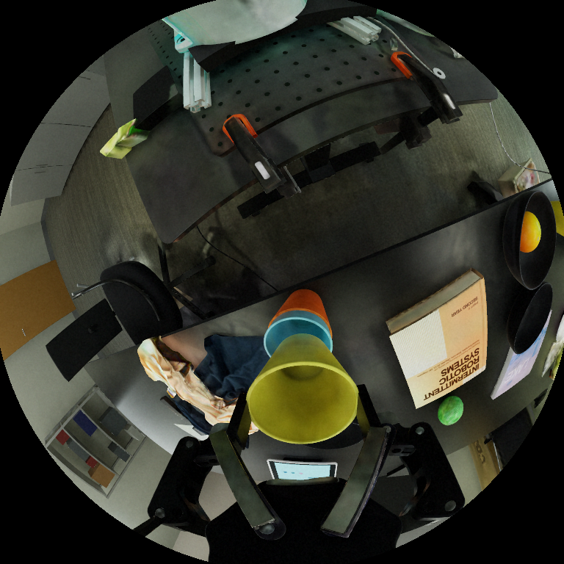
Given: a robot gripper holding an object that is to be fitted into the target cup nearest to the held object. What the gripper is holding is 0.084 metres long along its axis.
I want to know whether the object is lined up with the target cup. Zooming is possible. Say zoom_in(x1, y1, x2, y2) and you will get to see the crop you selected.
zoom_in(190, 270, 400, 480)
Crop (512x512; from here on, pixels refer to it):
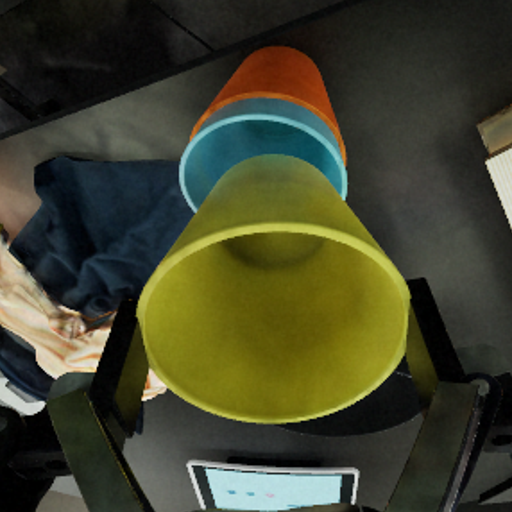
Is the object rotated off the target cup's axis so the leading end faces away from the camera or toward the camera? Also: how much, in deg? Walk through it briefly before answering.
If it were straight, the object would be seen about 43° from end-on
It's seen about 27° from end-on
Its tail end leans 43 - 27 = 16° toward the camera, so its leading end points away from the camera
Answer: away, 16°
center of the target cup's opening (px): (261, 187)
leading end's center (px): (272, 212)
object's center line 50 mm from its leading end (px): (273, 276)
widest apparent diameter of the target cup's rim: 159 px
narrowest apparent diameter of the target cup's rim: 121 px
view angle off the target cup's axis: 40°
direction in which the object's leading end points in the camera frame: [0.08, -0.09, 0.99]
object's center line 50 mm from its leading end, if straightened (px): (258, 303)
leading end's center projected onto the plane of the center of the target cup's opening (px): (276, 187)
